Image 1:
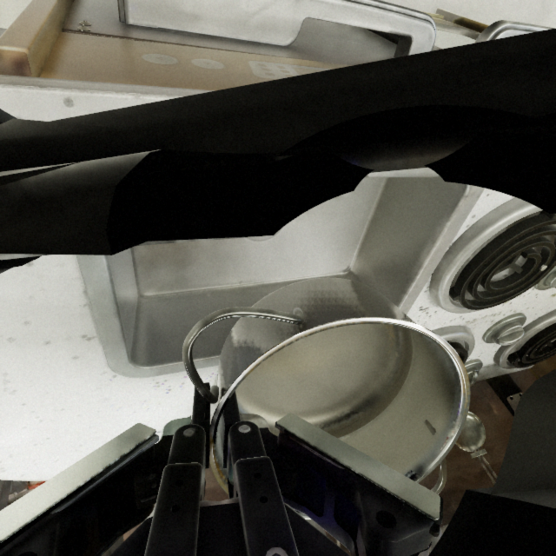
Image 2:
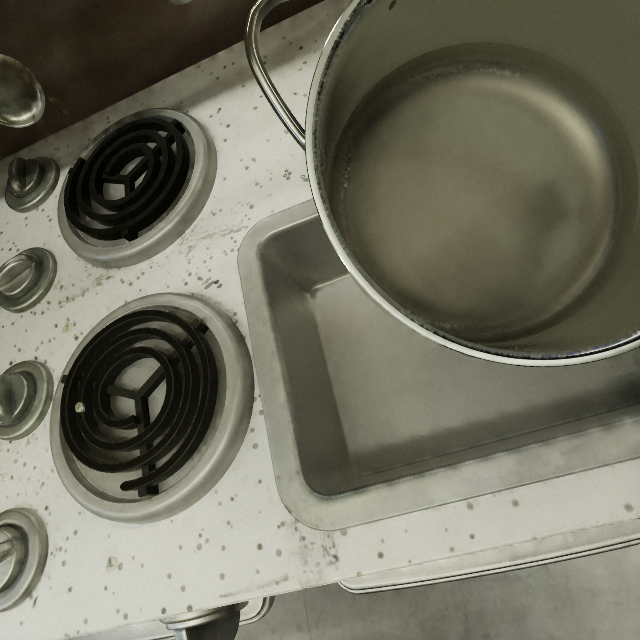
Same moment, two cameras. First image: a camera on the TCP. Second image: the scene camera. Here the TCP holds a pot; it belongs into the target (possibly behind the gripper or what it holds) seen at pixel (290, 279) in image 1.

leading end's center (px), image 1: [312, 356]
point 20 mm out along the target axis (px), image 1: [300, 300]
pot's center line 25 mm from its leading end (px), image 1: [323, 383]
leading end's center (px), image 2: [468, 203]
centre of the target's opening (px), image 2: [478, 287]
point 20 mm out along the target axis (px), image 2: [479, 271]
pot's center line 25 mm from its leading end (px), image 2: [490, 181]
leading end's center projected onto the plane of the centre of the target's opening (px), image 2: [466, 260]
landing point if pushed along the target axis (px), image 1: [286, 296]
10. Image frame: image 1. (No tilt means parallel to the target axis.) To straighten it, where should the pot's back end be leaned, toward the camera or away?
It should be leaned away from the camera.
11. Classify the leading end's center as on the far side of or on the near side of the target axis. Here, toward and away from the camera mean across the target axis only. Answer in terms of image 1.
far side
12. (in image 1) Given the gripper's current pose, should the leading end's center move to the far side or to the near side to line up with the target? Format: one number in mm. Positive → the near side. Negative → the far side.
15.1
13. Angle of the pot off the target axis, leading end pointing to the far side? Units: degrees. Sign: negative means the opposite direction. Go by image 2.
15
